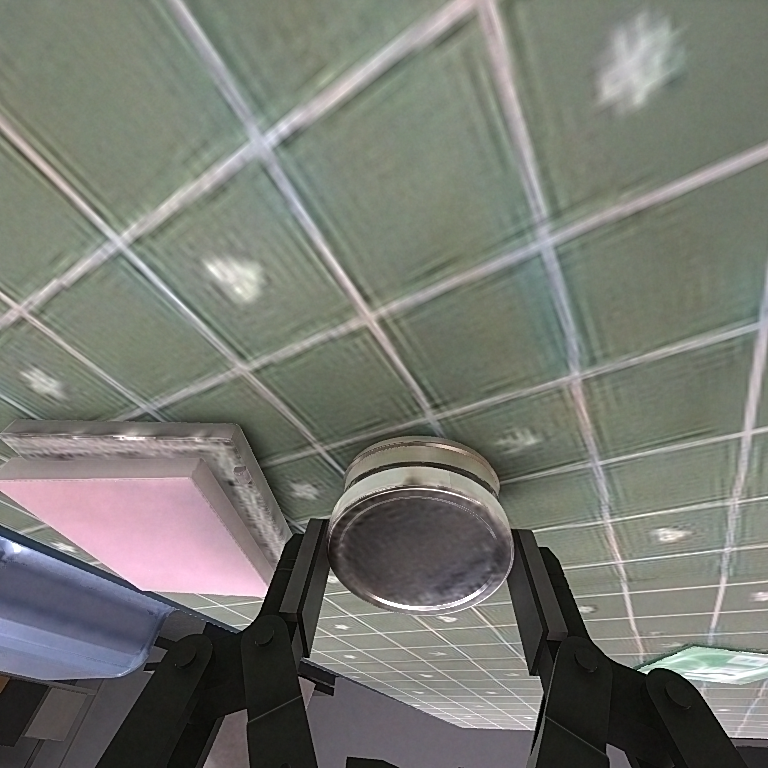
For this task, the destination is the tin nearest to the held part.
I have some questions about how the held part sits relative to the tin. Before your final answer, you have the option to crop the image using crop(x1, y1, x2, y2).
crop(280, 380, 530, 630)
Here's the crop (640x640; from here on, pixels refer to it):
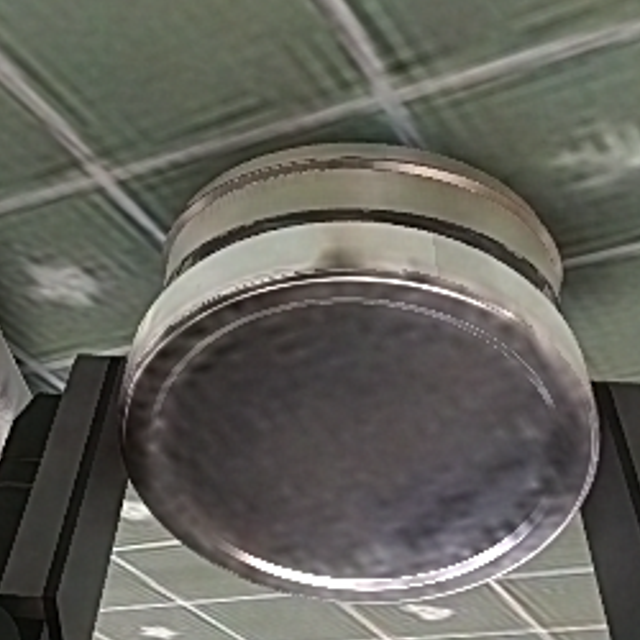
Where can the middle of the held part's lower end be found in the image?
(352, 403)
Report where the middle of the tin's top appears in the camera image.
(357, 326)
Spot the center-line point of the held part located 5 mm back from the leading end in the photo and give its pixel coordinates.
(353, 432)
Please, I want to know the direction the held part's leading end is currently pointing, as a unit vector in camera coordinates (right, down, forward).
[0.07, -0.44, 0.90]
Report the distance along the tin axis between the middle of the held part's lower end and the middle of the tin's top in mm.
15.3 mm
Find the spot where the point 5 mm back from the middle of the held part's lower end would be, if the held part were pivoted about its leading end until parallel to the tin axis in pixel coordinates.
(352, 437)
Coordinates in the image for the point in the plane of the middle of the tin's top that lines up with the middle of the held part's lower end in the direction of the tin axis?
(353, 309)
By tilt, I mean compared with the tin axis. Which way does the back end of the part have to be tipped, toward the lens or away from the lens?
Away from the lens
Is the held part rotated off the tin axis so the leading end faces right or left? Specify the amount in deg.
0.9° left
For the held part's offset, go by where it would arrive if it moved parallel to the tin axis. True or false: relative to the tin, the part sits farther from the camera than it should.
False
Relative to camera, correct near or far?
Far
